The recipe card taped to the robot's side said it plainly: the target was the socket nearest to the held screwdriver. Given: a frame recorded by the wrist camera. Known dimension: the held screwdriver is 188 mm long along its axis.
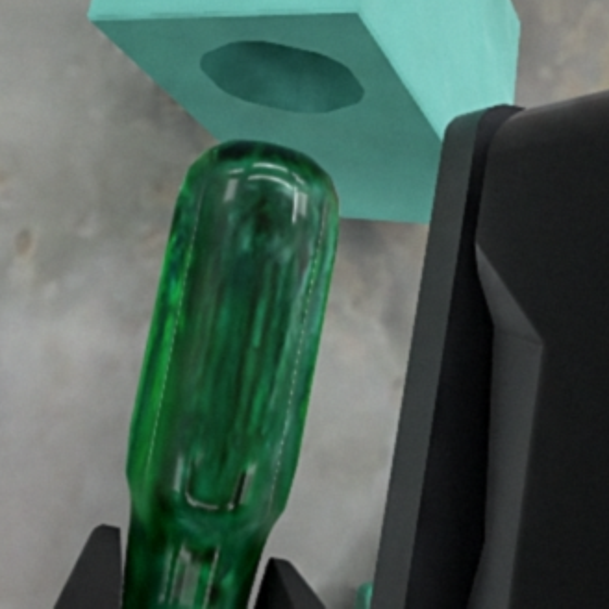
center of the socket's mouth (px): (281, 79)
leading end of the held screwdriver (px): (270, 143)
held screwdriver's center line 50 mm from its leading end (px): (202, 503)
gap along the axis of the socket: 11.2 mm
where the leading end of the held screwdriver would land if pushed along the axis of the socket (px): (283, 75)

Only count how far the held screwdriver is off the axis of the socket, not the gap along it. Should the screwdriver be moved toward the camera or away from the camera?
away from the camera

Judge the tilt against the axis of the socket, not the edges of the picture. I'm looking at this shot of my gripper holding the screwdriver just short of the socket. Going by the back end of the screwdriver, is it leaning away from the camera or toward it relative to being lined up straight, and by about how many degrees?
Away from the camera, 12.7°

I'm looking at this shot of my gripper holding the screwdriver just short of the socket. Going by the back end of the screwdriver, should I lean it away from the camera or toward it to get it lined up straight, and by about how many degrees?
Toward the camera, 12.7°

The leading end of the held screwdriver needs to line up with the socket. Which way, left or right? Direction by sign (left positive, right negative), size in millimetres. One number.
0.3
